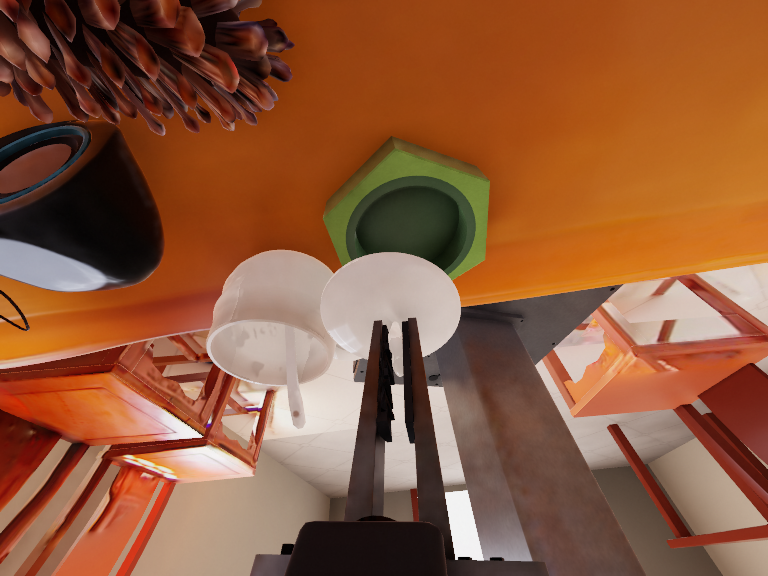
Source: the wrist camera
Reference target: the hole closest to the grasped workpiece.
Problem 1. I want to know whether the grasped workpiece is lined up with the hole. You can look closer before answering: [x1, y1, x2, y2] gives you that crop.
[210, 90, 520, 400]
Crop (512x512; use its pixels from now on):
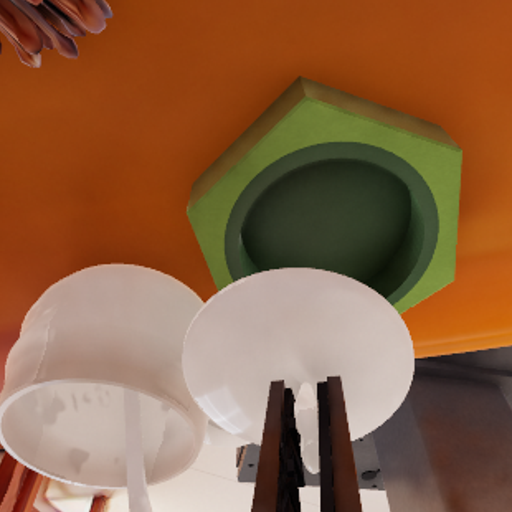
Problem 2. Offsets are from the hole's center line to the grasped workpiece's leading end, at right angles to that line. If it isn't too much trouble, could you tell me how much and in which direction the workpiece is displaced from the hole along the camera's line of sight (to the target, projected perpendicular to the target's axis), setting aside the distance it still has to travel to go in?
6.2 mm away from the camera
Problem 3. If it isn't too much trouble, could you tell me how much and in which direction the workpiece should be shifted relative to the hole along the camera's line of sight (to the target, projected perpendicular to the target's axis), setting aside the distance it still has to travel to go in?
6.2 mm toward the camera
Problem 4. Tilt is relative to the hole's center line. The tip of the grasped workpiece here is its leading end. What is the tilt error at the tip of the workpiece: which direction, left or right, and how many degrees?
Right, 4°
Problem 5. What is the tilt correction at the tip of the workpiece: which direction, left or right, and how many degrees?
Left, 4°
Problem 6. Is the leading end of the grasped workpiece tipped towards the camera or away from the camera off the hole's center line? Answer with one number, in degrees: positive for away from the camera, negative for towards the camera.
+9
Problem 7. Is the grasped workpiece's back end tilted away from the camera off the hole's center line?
No
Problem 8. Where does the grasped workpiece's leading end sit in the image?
(297, 368)
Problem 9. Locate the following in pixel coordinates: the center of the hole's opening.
(331, 249)
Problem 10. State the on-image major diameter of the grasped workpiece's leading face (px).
230 px
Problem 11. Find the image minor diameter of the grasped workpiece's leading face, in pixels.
177 px
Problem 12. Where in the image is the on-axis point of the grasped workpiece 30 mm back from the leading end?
(296, 438)
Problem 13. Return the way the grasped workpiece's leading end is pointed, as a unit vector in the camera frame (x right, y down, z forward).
[0.03, -0.57, 0.82]
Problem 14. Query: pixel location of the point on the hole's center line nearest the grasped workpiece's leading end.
(354, 345)
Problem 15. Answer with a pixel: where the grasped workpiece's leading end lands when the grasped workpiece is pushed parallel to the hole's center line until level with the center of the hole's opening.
(287, 270)
